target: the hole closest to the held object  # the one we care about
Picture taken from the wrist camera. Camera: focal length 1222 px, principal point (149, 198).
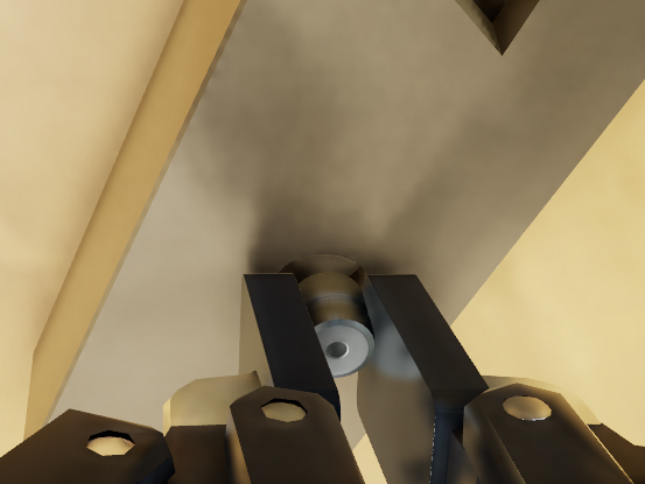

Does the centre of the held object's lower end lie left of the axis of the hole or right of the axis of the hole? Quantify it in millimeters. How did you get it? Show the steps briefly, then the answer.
Leading end at (325, 301), hole at (320, 287)
Gap along the axis ≈ 2.8 mm
Pushed straight in, it lands at (324, 286)
Its miss has a component of 3.7 px right
Scale that way ≈ 7.09 px/mm
Offset = 3.7 / 7.09 = 0.5 mm
=> Right, 0.5 mm
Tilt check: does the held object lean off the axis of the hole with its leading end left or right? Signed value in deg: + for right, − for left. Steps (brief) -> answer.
Leading end at (325, 301)
10 mm back along its center line: (336, 345)
If it were straight, that would be at (331, 357)
The difference has a component of 5.9 px right
At about 7.53 px/mm, that's 5.9 / 7.53 = 0.8 mm
Its rear end leans asin(0.8 / 10) = 5° that way, so its leading end points left
=> -5
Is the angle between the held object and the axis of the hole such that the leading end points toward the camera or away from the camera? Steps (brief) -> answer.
If it were straight, the held object would be seen about 49° from end-on
It's seen about 37° from end-on
Its rear end leans 49 - 37 = 12° toward the camera, so its leading end points away from the camera
=> Away
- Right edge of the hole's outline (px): (369, 283)
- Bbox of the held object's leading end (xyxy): [288, 270, 363, 331]
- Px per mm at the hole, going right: 7.1
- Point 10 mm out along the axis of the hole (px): (326, 342)
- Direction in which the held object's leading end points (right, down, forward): [-0.02, -0.52, 0.85]
